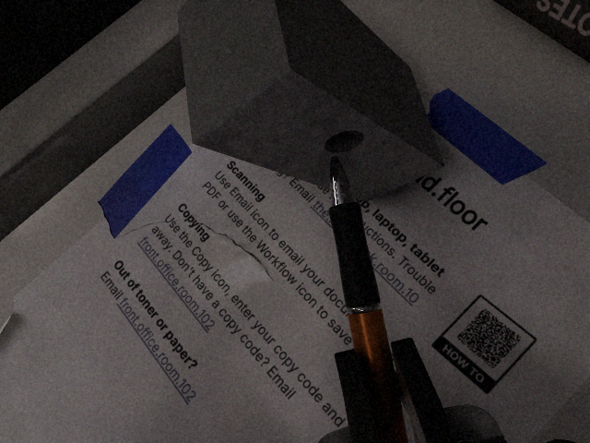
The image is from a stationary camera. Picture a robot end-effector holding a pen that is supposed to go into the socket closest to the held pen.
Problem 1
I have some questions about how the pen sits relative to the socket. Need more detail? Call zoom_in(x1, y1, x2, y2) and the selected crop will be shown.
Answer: zoom_in(270, 80, 460, 270)
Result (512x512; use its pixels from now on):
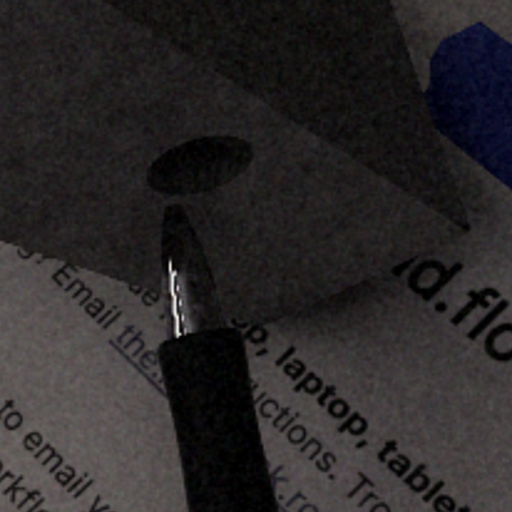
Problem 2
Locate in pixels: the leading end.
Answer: (172, 206)
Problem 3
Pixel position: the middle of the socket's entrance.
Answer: (199, 166)
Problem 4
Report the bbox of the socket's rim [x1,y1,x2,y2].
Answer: [146, 135, 253, 195]
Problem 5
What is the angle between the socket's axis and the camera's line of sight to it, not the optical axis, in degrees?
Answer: 61.3
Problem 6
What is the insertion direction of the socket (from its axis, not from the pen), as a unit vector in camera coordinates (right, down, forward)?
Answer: [-0.18, -0.92, 0.33]
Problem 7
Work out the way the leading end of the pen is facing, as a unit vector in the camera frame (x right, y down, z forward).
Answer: [-0.18, -0.98, 0.11]
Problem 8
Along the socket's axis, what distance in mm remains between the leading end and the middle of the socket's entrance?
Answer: 2.3 mm
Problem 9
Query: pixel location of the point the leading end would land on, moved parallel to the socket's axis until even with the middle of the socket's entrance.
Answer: (169, 192)
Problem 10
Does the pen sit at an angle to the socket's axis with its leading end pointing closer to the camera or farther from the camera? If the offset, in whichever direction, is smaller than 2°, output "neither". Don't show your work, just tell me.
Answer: Closer
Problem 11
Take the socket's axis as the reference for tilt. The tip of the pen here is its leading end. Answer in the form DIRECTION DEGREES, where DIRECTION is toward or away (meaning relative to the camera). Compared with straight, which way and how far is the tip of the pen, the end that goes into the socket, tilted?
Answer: toward 12.9
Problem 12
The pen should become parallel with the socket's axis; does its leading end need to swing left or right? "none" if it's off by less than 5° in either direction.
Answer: none
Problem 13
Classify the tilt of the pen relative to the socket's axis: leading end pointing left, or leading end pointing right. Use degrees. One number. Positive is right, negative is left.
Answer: +3.0
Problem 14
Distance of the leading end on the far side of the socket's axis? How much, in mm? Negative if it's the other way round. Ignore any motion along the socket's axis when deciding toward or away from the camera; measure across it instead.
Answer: +4.6
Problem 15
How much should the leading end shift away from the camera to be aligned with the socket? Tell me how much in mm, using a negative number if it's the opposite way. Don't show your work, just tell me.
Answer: -4.6
